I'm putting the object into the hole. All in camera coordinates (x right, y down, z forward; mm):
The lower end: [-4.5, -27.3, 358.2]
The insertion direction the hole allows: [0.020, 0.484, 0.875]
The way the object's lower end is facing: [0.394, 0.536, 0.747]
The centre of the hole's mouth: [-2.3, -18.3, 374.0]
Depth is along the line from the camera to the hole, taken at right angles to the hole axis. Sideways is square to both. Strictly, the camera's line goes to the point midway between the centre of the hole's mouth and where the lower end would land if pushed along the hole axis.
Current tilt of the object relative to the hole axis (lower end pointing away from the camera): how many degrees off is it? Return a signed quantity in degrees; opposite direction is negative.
-7.8
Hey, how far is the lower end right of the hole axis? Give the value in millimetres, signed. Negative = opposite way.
-1.8
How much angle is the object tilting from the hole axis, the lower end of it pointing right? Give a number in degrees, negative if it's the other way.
21.7
